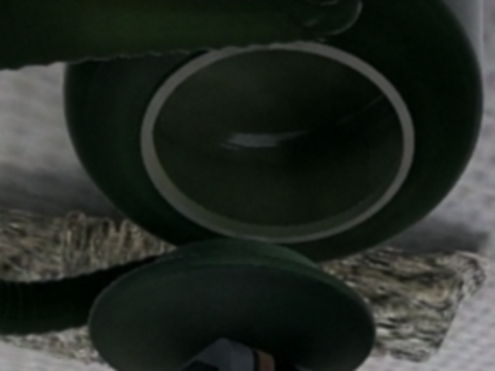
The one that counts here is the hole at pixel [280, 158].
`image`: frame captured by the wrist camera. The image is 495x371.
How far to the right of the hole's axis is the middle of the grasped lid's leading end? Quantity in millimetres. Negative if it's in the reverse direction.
-9.7

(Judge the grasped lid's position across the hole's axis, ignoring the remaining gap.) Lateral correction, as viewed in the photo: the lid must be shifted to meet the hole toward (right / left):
Right

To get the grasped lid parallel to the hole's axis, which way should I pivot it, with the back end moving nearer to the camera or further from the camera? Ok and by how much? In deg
Nearer, 1.3°

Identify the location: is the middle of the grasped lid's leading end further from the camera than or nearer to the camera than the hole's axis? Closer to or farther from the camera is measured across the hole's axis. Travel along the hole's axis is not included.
Further

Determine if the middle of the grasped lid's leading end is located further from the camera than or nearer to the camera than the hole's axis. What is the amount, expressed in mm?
Further, 24.5 mm

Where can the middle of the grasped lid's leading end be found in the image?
(237, 294)

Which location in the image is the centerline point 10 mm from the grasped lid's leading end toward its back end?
(236, 333)

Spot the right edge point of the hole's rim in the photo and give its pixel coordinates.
(403, 160)

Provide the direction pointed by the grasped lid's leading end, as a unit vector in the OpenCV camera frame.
[-0.05, -0.87, 0.48]

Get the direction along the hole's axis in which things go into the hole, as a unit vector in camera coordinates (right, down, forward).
[-0.07, -0.86, 0.50]

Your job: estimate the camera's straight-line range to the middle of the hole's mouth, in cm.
14.8 cm

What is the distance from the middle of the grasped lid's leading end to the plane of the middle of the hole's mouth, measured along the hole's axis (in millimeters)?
17.7 mm

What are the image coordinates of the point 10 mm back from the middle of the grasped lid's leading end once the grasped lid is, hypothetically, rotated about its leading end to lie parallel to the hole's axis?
(237, 332)

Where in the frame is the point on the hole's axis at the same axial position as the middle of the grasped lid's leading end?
(282, 224)

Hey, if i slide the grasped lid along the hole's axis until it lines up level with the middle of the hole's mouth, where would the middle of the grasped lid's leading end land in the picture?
(237, 233)
